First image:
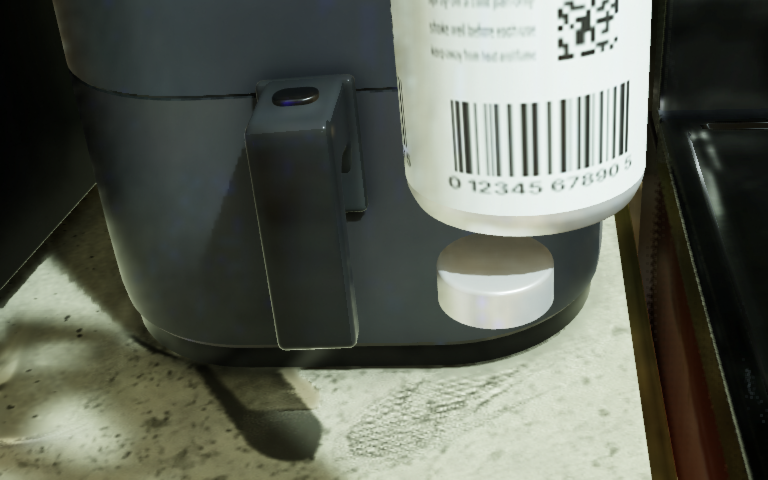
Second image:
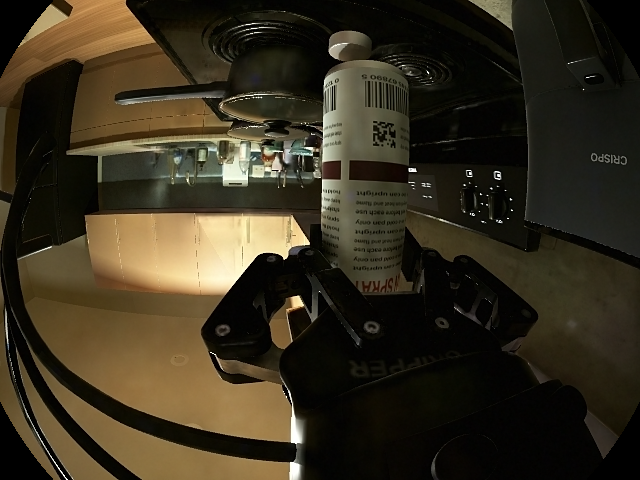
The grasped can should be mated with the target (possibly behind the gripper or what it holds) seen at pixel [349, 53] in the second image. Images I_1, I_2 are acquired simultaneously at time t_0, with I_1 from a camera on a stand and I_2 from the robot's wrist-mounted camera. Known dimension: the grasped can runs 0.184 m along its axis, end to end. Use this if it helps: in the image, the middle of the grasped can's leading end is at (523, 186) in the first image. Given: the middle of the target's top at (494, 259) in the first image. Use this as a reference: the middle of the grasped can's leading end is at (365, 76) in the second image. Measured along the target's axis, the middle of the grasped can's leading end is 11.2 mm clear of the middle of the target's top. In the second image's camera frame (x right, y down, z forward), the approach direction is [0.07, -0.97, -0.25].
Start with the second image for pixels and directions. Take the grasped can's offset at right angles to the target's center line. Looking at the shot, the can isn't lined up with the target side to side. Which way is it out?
Right
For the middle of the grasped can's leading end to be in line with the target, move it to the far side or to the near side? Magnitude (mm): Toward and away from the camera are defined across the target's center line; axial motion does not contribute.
near side, 10 mm
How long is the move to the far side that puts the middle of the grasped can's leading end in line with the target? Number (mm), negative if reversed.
-10
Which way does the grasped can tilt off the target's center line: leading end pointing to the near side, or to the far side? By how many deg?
0°
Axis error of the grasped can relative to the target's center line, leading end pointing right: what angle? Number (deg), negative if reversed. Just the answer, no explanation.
-3
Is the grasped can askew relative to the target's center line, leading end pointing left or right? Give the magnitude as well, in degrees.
left, 3°
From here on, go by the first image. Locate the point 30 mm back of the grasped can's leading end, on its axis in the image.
(520, 58)
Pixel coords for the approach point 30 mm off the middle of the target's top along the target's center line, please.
(491, 136)
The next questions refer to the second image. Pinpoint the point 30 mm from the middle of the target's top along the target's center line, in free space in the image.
(347, 96)
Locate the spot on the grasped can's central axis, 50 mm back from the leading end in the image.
(366, 150)
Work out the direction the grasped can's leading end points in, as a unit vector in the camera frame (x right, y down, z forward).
[0.02, -0.97, -0.24]
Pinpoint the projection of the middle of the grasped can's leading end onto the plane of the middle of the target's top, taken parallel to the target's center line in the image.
(366, 62)
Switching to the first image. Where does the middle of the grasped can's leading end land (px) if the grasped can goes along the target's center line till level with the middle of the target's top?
(524, 228)
